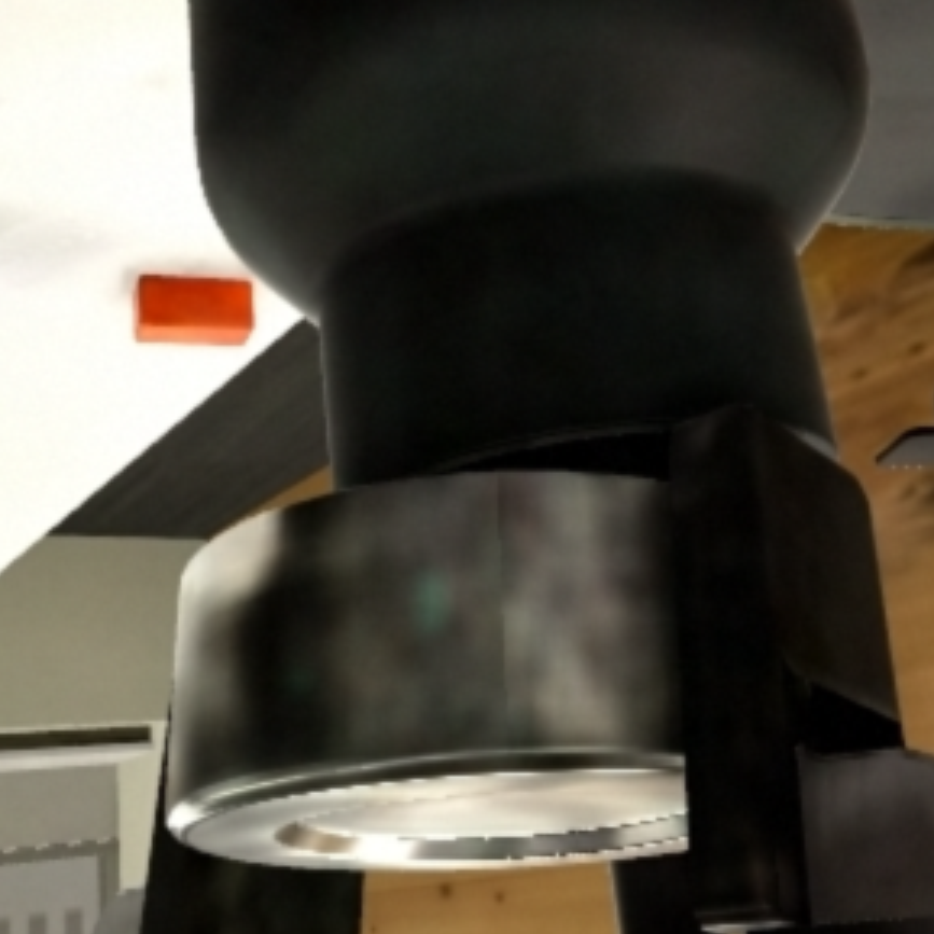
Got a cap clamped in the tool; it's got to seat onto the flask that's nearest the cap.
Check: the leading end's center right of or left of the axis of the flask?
left
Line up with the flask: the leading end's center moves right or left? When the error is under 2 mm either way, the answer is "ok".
right
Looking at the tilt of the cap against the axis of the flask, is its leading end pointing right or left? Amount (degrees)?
right, 4 degrees
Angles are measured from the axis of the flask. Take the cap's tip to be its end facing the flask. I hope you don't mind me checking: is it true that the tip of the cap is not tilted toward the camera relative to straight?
Yes
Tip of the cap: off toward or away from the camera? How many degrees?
Away, 7°
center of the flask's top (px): (587, 503)
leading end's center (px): (494, 584)
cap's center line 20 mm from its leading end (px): (503, 807)
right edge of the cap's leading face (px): (799, 564)
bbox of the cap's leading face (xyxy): [181, 466, 800, 662]
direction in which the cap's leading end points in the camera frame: [-0.05, -0.89, 0.45]
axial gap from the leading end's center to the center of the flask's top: 7 mm
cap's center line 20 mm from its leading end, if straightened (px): (520, 808)
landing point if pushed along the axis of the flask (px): (485, 510)
